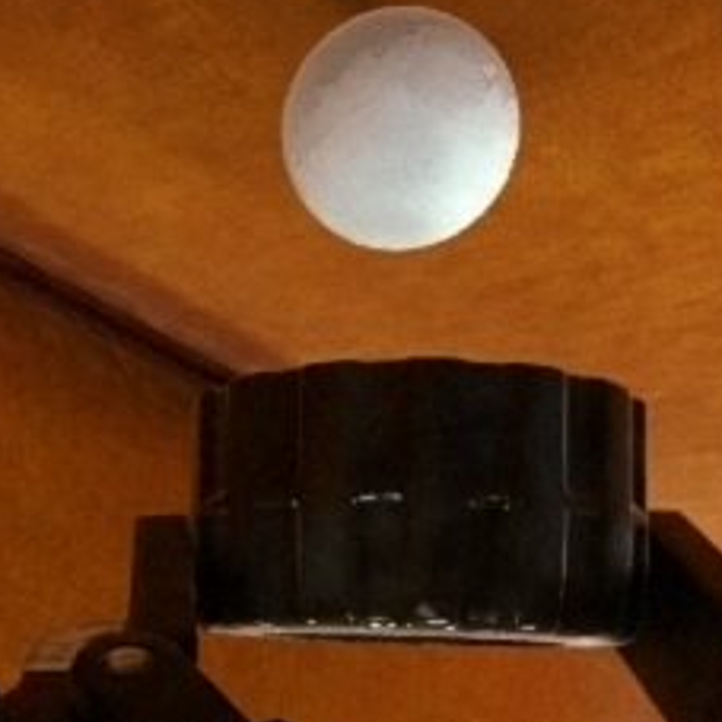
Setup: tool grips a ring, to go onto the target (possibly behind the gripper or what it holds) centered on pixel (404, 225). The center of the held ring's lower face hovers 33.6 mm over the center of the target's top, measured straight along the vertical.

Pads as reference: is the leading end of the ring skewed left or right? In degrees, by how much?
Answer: Right, 3 degrees
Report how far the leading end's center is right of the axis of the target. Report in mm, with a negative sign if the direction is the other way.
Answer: -1
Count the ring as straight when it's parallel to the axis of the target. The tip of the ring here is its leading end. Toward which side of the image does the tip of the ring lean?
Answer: Right
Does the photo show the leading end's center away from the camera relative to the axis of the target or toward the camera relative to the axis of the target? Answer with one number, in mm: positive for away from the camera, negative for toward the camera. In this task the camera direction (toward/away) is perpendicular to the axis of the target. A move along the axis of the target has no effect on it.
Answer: -3
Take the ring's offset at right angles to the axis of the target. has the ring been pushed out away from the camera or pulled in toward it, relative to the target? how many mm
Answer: pulled in toward the camera, 3 mm
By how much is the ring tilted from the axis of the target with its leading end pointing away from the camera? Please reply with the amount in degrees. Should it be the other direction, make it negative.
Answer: -15
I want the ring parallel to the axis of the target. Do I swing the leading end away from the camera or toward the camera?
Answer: Away
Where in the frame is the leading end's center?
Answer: x=411, y=411
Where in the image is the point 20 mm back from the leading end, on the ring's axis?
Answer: x=410, y=554
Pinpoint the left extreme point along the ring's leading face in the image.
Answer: x=194, y=411
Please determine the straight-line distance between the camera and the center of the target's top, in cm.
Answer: 18.8 cm
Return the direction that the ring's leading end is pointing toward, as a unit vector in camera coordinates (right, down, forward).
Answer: [0.04, -0.98, 0.17]
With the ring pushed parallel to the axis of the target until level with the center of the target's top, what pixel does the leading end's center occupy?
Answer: x=399, y=214
